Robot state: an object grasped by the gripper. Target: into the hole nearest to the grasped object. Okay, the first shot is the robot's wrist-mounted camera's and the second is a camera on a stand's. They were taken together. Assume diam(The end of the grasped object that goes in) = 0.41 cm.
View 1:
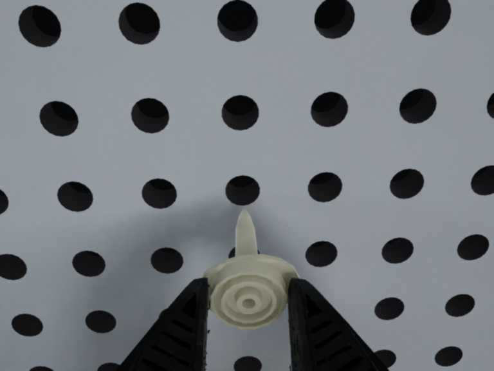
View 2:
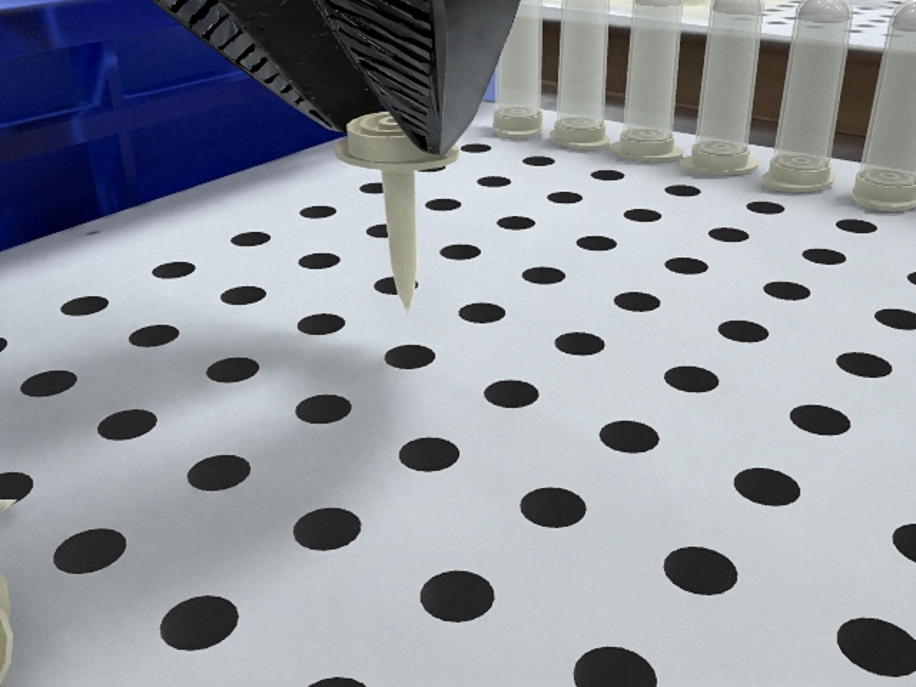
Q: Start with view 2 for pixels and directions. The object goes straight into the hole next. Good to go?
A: Yes. It's lined up and straight, so guide it straight in.
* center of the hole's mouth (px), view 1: (242, 190)
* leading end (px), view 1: (244, 207)
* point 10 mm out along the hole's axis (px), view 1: (243, 208)
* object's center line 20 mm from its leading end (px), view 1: (246, 251)
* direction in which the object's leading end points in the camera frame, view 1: [-0.03, -0.51, 0.86]
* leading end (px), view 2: (407, 316)
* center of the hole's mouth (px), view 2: (409, 356)
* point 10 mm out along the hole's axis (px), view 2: (407, 311)
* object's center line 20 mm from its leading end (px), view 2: (401, 219)
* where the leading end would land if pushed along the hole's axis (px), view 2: (409, 357)
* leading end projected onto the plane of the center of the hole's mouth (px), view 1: (242, 191)
